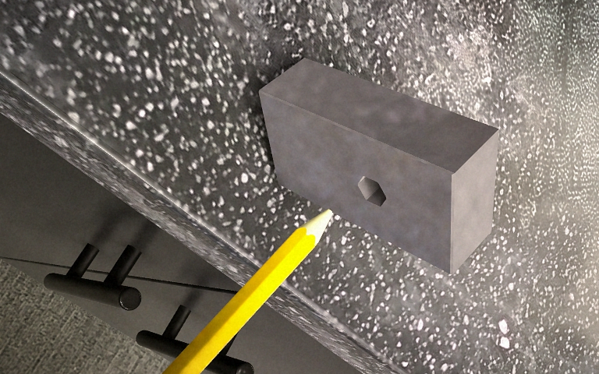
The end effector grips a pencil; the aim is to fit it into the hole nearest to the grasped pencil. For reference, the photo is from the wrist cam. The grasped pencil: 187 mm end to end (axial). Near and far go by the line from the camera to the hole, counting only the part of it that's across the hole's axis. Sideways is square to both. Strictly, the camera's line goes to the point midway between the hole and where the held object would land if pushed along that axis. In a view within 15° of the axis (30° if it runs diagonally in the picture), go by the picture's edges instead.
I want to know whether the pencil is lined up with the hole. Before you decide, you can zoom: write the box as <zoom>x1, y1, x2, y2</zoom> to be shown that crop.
<zoom>220, 90, 430, 300</zoom>
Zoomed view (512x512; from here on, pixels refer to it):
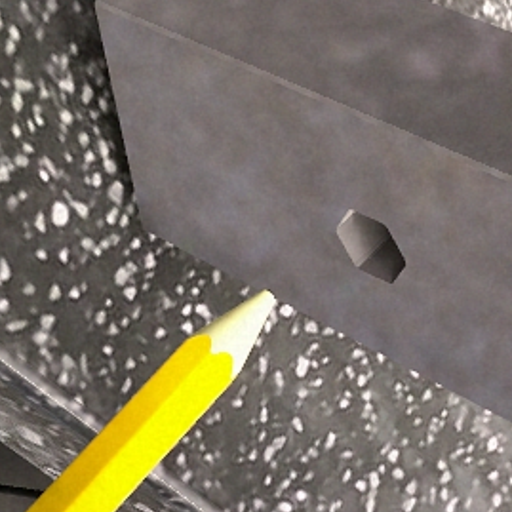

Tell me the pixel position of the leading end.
[271, 293]

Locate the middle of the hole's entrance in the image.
[370, 246]

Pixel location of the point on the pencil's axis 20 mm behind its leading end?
[158, 415]

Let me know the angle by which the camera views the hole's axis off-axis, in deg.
57

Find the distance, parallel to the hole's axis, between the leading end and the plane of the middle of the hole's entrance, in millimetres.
14.8 mm

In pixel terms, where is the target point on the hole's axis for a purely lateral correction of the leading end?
[292, 319]

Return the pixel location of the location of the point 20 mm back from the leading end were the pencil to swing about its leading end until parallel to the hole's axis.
[154, 399]

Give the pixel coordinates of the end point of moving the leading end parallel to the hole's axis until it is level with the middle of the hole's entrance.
[350, 221]

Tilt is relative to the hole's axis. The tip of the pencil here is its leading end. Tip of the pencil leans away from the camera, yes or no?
No

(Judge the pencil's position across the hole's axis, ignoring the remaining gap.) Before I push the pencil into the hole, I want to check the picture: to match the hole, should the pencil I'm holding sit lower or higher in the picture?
lower

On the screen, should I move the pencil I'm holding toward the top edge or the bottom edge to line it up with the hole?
bottom

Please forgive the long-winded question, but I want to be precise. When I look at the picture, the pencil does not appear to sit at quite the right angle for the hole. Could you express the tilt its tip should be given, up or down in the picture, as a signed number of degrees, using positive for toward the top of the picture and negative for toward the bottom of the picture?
-5°

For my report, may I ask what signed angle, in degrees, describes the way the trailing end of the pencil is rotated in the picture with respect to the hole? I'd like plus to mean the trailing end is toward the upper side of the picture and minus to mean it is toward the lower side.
-5°
